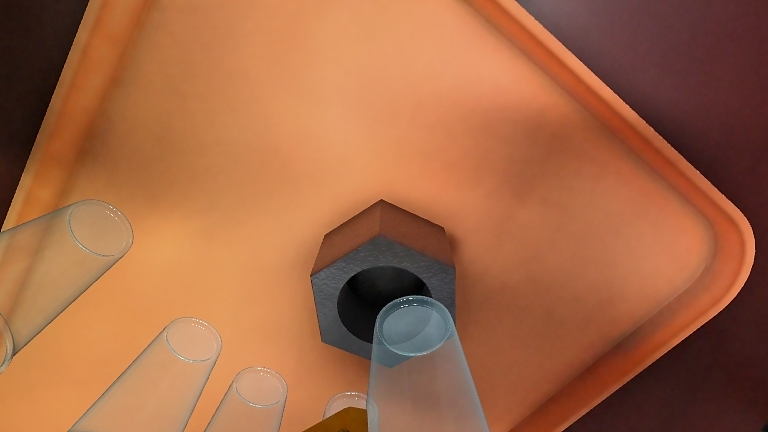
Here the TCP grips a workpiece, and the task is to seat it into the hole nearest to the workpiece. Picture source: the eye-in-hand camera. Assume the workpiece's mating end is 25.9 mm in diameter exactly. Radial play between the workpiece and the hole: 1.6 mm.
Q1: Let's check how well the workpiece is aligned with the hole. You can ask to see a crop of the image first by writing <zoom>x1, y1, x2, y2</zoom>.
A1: <zoom>300, 202, 530, 432</zoom>
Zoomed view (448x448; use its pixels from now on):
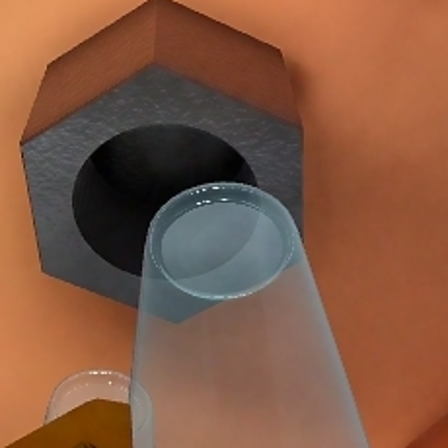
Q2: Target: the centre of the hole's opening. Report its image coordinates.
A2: (166, 205)
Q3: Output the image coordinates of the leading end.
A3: (221, 243)
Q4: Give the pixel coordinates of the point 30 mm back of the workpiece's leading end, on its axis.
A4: (240, 417)
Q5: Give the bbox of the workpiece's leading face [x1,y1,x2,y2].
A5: [145, 181, 298, 299]
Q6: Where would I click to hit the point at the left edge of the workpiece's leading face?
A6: (145, 245)
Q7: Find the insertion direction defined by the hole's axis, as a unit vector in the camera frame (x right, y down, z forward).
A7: [0.02, -0.39, 0.92]
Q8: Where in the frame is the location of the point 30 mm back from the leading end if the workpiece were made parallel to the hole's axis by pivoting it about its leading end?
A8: (234, 408)
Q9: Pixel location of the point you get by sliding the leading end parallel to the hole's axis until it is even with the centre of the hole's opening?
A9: (221, 233)
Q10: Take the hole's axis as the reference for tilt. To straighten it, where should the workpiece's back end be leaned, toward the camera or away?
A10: It should be leaned toward the camera.
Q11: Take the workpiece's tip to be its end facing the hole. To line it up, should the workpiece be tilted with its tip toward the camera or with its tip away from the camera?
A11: Tilt it 3° with its tip away from the camera.
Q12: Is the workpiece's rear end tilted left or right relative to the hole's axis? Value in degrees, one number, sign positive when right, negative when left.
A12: 1
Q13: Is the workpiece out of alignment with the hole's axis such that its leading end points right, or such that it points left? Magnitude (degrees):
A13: left, 1 deg
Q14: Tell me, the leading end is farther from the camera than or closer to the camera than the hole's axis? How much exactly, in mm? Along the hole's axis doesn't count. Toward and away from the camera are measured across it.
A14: farther, 5.5 mm
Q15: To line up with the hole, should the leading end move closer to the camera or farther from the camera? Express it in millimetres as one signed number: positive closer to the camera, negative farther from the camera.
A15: 5.5
